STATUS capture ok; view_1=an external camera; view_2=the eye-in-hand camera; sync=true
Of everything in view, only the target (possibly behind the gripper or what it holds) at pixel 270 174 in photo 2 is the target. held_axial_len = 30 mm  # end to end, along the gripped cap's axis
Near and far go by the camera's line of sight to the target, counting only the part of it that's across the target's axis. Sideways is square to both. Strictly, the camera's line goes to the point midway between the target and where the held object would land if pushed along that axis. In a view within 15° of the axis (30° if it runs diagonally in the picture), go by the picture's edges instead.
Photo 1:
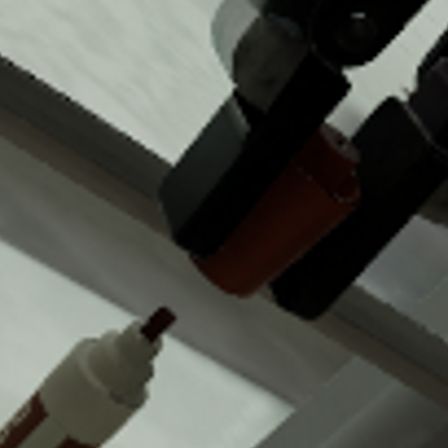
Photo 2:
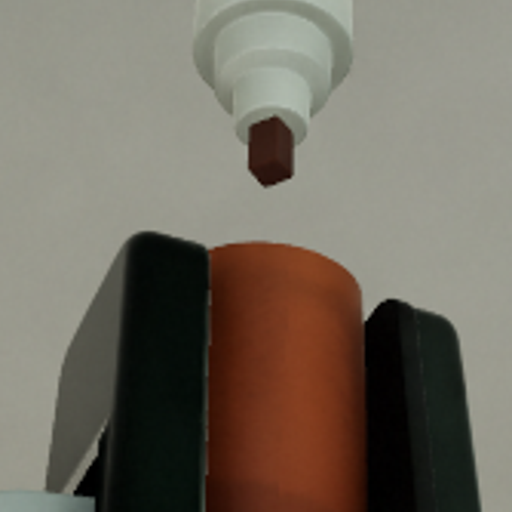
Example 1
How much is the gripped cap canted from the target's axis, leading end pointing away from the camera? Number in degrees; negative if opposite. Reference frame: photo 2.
-4.8
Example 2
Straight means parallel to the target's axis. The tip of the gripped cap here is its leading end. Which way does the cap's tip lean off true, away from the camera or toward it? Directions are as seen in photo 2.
Toward
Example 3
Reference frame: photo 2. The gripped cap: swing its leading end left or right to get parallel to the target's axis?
Left
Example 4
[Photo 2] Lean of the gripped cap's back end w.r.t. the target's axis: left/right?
Left
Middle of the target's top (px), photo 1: [168, 313]
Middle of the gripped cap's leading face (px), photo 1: [218, 258]
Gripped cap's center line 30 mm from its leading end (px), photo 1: [338, 142]
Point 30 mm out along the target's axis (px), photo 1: [278, 197]
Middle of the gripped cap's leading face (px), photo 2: [266, 292]
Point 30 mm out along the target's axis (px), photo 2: [264, 444]
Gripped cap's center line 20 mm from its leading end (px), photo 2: [251, 501]
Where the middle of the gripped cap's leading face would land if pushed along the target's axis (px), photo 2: [268, 173]
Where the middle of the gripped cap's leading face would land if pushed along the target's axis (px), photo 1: [167, 312]
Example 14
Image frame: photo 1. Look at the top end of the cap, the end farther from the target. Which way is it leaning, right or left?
Right
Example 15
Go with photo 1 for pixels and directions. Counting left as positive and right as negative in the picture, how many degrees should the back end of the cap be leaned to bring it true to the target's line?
2.3°
